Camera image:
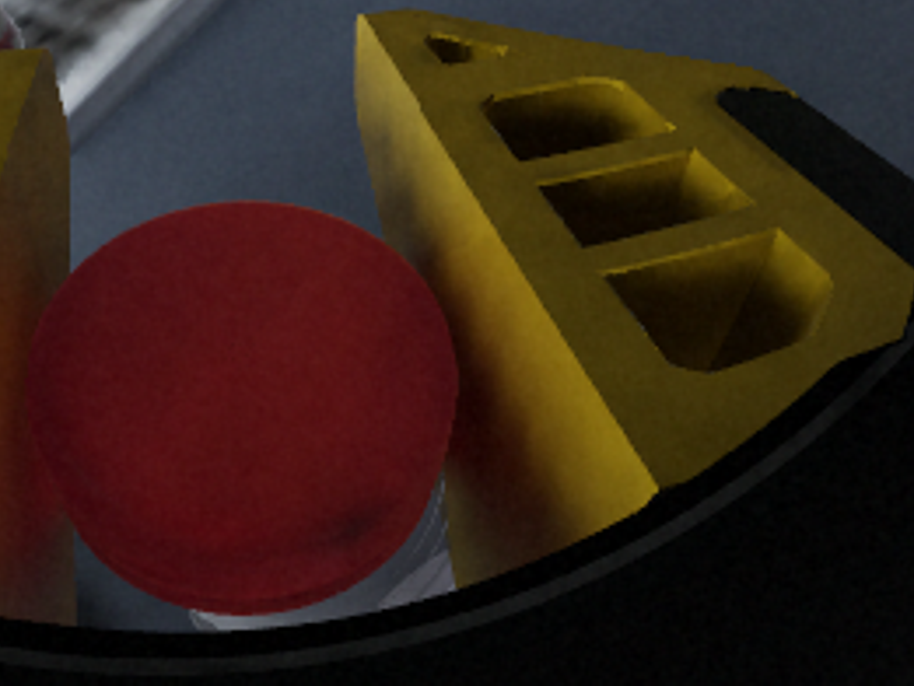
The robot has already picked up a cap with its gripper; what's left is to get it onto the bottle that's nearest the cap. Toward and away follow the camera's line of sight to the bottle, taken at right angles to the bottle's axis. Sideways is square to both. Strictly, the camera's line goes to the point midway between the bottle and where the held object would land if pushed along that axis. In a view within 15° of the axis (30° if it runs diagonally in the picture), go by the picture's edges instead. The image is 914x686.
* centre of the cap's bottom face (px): (246, 445)
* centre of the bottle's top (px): (282, 478)
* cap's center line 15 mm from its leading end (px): (239, 365)
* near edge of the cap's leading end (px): (366, 579)
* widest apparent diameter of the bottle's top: 324 px
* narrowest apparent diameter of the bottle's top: 250 px
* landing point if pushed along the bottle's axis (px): (281, 479)
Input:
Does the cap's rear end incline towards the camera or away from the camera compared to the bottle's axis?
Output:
towards
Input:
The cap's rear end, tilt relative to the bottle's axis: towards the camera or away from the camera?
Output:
towards
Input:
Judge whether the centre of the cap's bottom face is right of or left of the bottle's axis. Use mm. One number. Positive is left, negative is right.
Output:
0.1
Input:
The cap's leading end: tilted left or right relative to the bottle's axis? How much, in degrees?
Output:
left, 15°
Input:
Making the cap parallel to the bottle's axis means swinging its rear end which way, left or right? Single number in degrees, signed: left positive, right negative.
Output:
15
